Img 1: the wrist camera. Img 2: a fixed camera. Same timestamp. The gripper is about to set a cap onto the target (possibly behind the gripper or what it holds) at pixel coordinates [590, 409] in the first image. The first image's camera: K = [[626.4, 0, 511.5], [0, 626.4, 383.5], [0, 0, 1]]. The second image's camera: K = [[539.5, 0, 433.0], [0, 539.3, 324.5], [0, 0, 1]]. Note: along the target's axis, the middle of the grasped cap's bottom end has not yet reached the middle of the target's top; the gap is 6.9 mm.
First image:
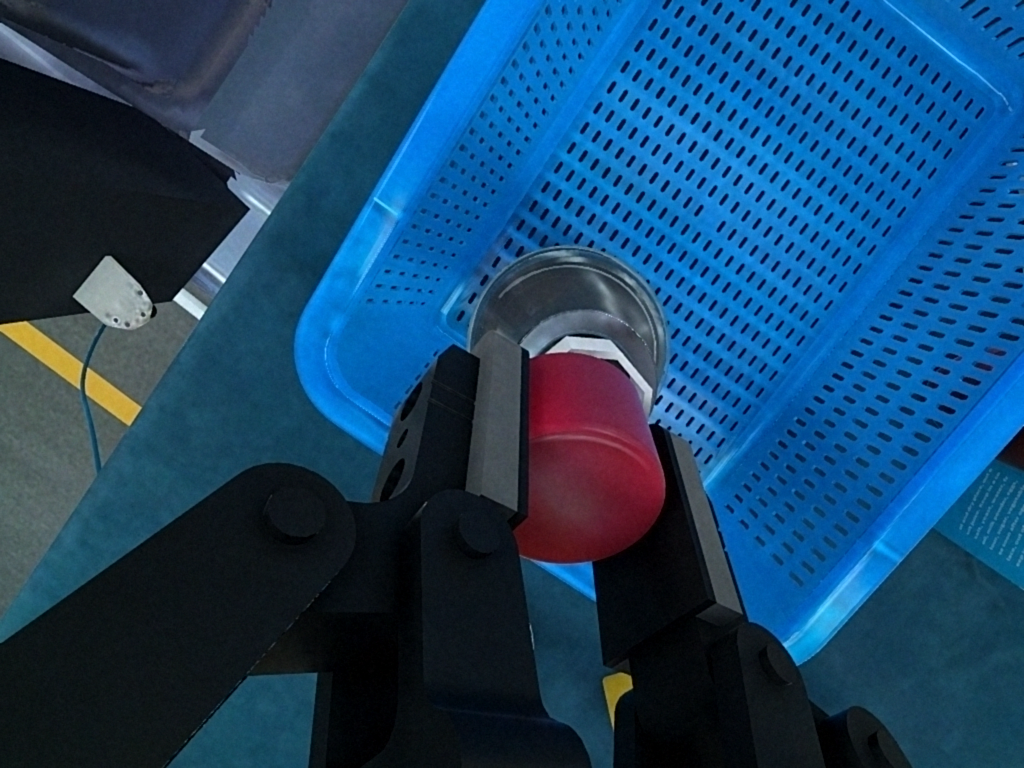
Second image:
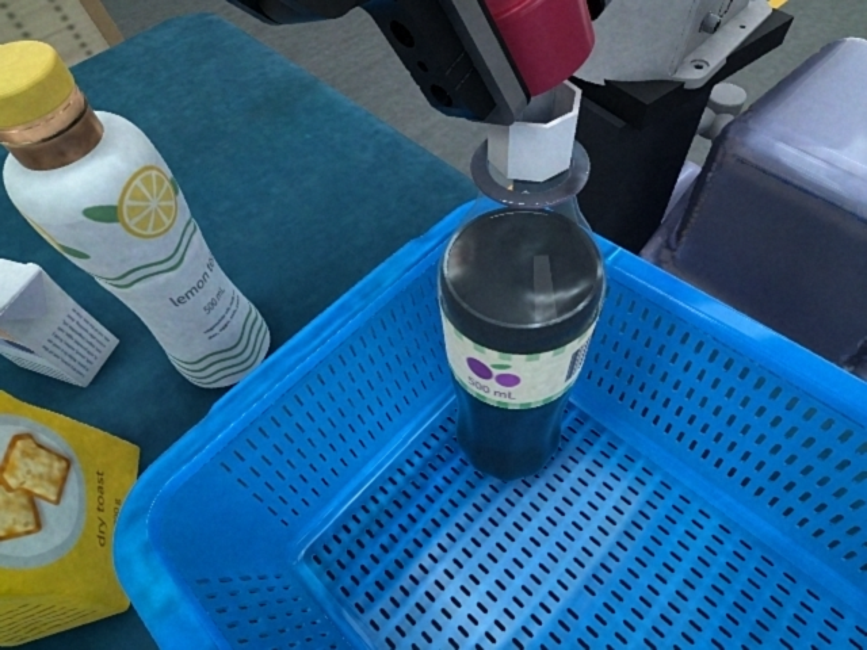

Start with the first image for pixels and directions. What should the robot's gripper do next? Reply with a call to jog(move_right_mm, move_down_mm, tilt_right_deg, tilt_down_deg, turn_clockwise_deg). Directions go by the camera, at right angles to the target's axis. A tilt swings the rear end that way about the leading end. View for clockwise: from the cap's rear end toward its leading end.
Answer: jog(6.0, -0.7, -2, -22, 0)
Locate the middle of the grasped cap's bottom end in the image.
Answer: (560, 422)
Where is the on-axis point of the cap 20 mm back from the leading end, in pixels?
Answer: (570, 501)
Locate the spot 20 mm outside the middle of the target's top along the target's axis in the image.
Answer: (601, 439)
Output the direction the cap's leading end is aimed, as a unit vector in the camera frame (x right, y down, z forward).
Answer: [-0.01, -0.56, 0.83]
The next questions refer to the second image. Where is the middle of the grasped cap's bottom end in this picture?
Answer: (535, 59)
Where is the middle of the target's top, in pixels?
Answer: (535, 98)
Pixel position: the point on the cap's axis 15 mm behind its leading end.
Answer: (515, 3)
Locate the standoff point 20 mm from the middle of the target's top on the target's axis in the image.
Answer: (541, 19)
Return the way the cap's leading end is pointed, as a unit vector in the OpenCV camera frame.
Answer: [0.46, 0.50, 0.73]
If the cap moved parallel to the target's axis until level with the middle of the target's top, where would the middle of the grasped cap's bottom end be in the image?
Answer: (533, 84)
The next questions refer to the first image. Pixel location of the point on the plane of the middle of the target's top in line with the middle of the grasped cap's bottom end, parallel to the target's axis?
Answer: (558, 412)
